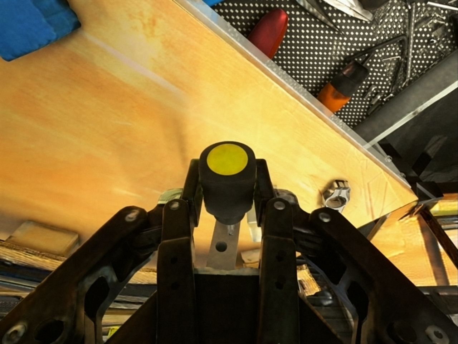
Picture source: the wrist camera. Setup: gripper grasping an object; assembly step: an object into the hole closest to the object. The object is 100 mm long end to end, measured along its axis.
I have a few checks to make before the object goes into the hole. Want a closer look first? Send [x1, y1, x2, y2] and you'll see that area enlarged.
[180, 190, 280, 290]
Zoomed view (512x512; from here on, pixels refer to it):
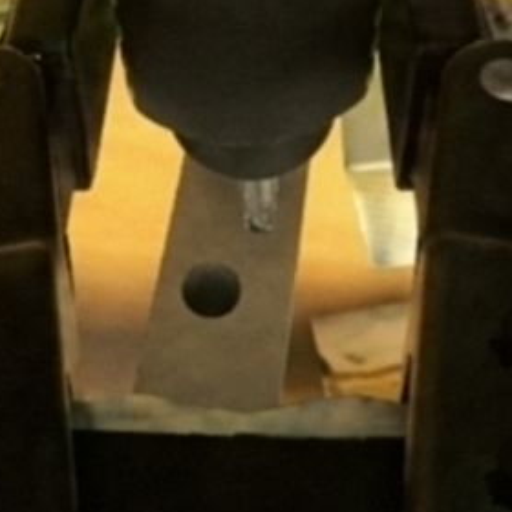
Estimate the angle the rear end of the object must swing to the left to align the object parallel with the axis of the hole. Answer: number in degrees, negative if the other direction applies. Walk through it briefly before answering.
Leading end at [261, 230]
50 mm back along its center line: [253, 78]
If it were straight, that would be at [284, 43]
The difference has a component of 28.0 px to the left
At about 7.32 px/mm, that's 28.0 / 7.32 = 3.8 mm
Its rear end leans asin(3.8 / 50) = 4° that way, so its leading end points to the right
Final answer: -4
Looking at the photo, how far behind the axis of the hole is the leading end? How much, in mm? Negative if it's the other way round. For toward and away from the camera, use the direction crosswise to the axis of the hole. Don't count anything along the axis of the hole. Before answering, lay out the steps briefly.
Leading end at [261, 230], hole at [211, 289]
Gap along the axis ≈ 4.9 mm
Pushed straight in, it lands at [259, 245]
Its miss has a component of 49.2 px away from the viewer
Scale that way ≈ 5.48 px/mm
Offset = 49.2 / 5.48 = 9.0 mm
Final answer: 9.0
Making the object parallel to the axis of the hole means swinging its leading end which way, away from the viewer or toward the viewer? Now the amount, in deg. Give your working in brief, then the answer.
If it were straight, the object would be seen about 30° from end-on
It's seen about 23° from end-on
Its rear end leans 30 - 23 = 7° toward the viewer, so its leading end points away from the viewer
Final answer: Toward, 7°
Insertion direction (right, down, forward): [-0.06, 0.71, 0.70]
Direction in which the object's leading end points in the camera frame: [0.03, 0.62, 0.78]
